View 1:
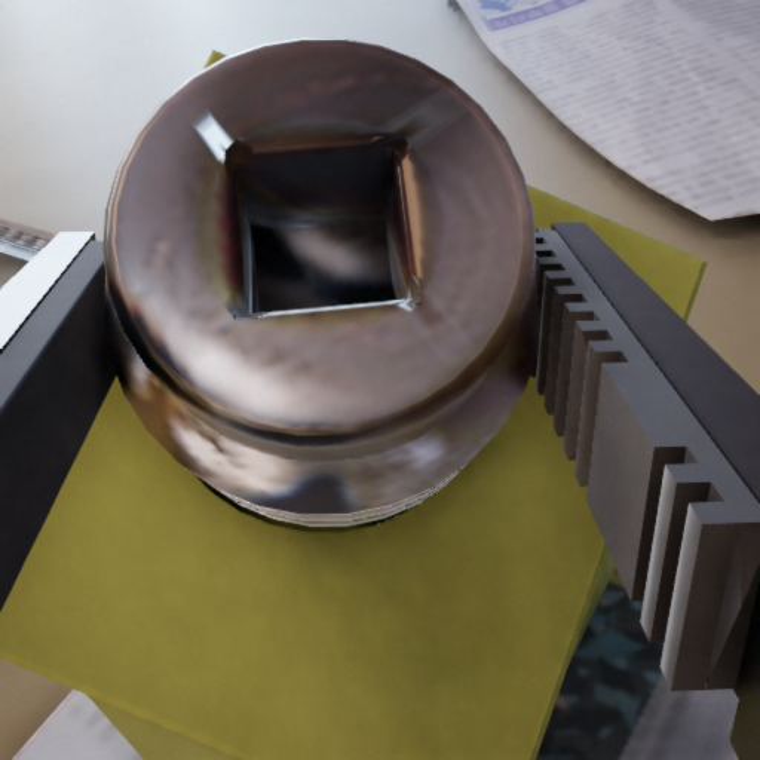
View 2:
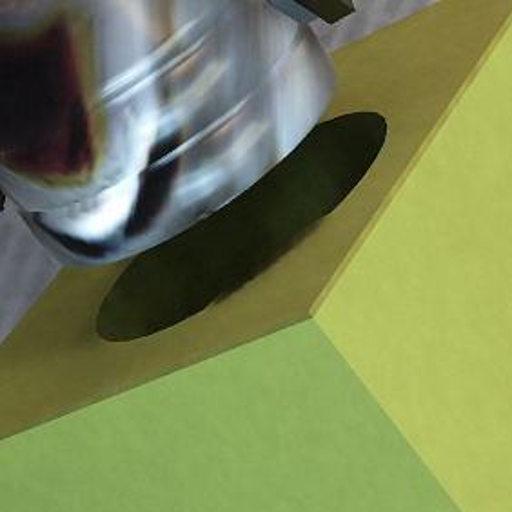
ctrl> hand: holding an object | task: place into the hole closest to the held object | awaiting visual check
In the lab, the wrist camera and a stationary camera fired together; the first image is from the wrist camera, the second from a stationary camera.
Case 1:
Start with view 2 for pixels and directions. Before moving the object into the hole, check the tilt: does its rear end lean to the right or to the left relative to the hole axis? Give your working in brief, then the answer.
Leading end at [195, 165]
20 mm back along its center line: [106, 35]
If it were straight, that would be at [99, 39]
The difference has a component of 7.9 px to the right
At about 8.17 px/mm, that's 7.9 / 8.17 = 1.0 mm
Its rear end leans asin(1.0 / 20) = 3° that way, so its leading end points to the left
Final answer: right
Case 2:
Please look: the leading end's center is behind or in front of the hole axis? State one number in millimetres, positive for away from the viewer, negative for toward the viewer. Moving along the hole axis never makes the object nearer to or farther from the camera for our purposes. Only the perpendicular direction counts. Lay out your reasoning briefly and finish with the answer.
View 2: leading end at [195, 165], hole at [239, 224]
View 1: leading end at [329, 347], hole at [325, 357]
Let g be the gap along the axis, d the offset away from view 2's camera, and s the offset to the right in view 2
s ≈ 0.1 mm
In view 2 it looks 9.2 mm out along the axis: 0.96 g + 0.27 d = 9.2
In view 1 it looks 1.3 mm out along the axis: 0.22 g - 0.85 d - 0.47 s = 1.3
Solving: g = 9.3 mm, d = 0.8 mm
Final answer: 0.8
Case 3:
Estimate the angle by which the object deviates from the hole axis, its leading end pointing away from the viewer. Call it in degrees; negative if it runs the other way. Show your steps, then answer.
Leading end at [195, 165]
20 mm back along its center line: [106, 35]
If it were straight, that would be at [99, 39]
The difference has a component of 1.4 px toward the viewer
At about 1.54 px/mm, that's 1.4 / 1.54 = 0.9 mm
Its rear end leans asin(0.9 / 20) = 3° that way, so its leading end points away from the viewer
Final answer: 3
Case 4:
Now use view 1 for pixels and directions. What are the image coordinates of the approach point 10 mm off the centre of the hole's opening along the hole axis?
[329, 339]
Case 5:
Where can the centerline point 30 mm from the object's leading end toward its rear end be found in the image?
[323, 260]
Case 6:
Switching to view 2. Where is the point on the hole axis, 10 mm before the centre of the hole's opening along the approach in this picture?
[192, 162]
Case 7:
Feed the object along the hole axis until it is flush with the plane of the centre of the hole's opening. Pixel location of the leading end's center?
[239, 222]
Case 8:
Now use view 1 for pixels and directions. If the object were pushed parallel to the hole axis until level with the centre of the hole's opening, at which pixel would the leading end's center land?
[326, 363]
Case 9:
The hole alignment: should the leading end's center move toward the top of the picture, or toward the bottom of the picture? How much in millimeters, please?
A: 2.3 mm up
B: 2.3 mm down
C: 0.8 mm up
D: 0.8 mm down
C
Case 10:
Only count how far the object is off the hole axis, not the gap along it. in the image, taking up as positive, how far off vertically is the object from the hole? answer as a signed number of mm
-0.8 mm
